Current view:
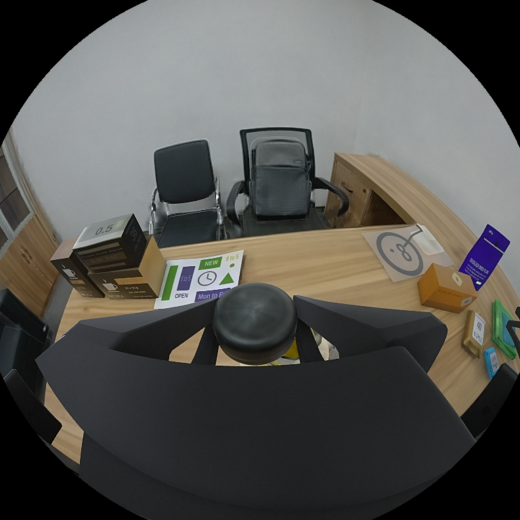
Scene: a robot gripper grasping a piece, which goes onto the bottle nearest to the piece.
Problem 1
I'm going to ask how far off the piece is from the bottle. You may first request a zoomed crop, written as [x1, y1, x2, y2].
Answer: [140, 170, 370, 400]
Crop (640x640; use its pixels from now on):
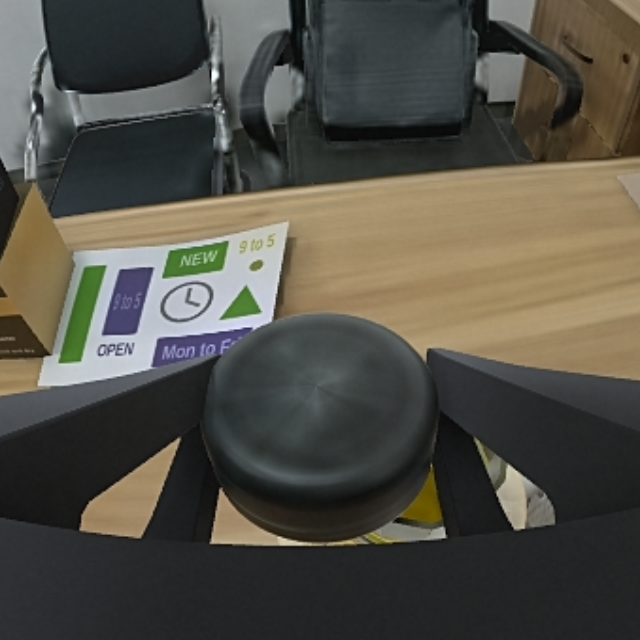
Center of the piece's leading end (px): [322, 445]
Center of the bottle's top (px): [424, 445]
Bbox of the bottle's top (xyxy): [337, 371, 510, 529]
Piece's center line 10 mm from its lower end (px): [319, 414]
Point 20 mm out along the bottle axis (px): [438, 402]
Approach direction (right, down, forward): [0.03, 0.68, 0.74]
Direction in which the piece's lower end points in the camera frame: [0.04, 0.81, 0.59]
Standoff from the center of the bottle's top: 6.3 mm
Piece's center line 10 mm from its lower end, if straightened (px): [319, 424]
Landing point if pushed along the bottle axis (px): [323, 456]
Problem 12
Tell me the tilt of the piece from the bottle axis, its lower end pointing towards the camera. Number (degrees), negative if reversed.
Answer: 11
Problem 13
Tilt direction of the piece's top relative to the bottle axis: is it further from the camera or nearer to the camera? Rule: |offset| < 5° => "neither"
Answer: Further
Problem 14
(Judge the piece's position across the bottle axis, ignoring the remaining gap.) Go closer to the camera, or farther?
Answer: Farther.
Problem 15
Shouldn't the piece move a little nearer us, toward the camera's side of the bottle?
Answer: No
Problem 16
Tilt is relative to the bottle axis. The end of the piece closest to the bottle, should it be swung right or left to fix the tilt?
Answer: It should be swung left.
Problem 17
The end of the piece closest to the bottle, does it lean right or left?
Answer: It leans right.
